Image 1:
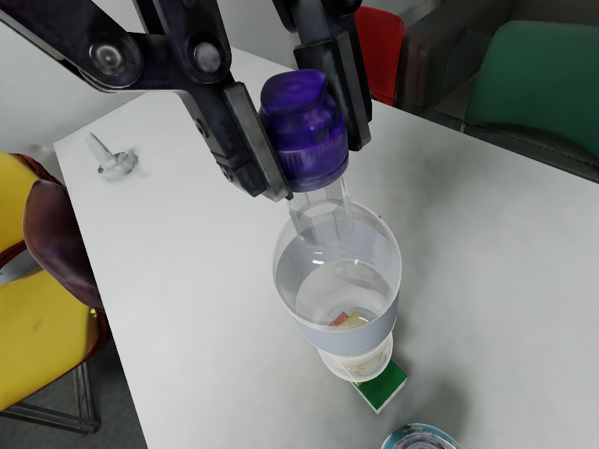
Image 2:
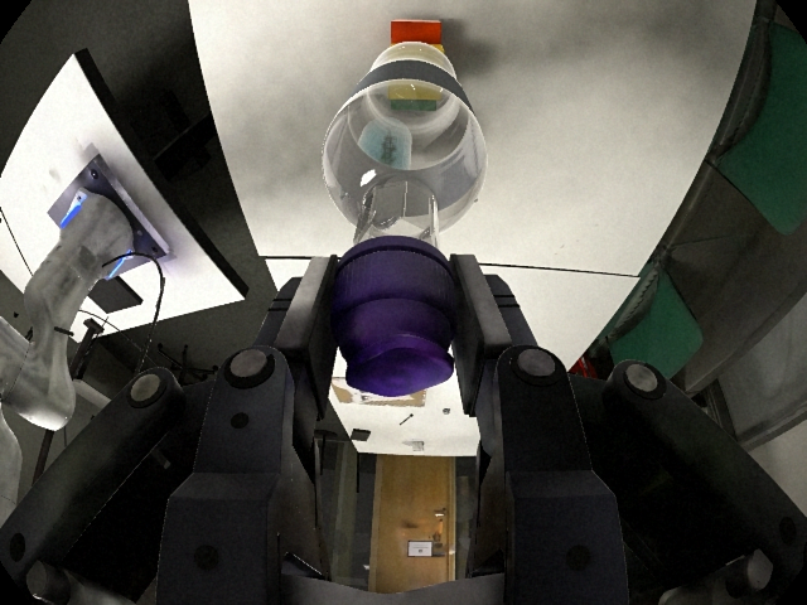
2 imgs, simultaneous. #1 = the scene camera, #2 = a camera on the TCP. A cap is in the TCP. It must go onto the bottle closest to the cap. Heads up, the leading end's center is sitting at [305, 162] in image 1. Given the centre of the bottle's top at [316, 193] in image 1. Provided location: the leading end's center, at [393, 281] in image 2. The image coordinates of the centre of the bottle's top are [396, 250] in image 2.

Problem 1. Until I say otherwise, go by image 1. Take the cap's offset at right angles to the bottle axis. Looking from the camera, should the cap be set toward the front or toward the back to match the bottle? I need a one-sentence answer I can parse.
It should be set toward the front.
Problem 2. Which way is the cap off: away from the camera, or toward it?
away
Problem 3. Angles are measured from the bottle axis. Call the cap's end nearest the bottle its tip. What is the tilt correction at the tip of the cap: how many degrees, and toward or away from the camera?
2° away from the camera
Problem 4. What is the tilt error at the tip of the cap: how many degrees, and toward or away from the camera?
2° toward the camera
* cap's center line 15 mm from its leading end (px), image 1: [298, 127]
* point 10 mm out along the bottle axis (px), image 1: [312, 175]
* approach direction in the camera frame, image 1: [0.22, 0.59, 0.78]
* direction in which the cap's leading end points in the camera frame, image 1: [0.17, 0.64, 0.75]
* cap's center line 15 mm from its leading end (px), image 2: [394, 327]
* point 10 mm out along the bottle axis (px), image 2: [394, 274]
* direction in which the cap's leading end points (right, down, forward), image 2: [-0.03, -0.78, 0.63]
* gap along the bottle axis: 15 mm
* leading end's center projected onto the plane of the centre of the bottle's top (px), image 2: [397, 244]
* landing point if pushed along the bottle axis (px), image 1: [312, 190]
